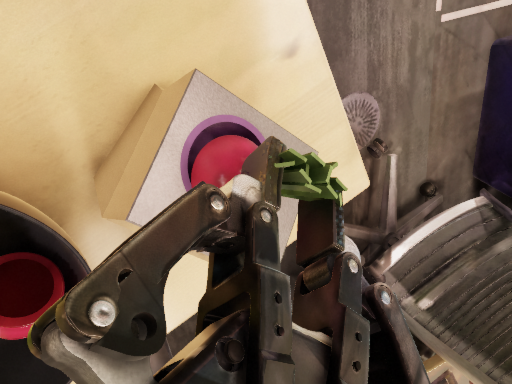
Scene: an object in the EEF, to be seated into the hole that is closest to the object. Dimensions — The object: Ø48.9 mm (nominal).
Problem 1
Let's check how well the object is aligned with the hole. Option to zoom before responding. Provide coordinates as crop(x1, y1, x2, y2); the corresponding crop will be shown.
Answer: crop(130, 40, 410, 320)
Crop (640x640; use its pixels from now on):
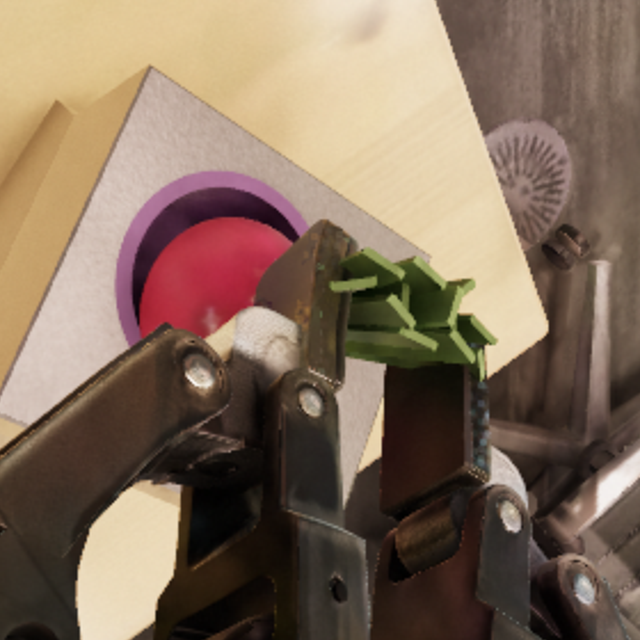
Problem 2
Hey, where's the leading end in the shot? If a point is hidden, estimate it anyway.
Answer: x=235, y=320
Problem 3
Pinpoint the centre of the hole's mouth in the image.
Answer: x=229, y=291
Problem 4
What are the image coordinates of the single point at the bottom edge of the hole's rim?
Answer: x=243, y=395
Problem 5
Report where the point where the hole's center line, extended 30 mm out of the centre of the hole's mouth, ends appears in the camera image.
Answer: x=298, y=280
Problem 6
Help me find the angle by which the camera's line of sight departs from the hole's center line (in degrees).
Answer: 30
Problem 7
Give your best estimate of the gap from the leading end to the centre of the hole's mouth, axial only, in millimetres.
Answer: 0.9
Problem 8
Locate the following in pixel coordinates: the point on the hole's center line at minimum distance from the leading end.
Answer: x=231, y=291
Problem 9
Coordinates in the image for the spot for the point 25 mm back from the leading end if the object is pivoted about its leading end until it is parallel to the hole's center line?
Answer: x=292, y=314
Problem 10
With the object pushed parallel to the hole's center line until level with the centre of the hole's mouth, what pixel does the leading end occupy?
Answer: x=233, y=321
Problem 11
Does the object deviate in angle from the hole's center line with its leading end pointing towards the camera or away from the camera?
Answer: Away
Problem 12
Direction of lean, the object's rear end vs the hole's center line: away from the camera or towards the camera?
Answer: Towards
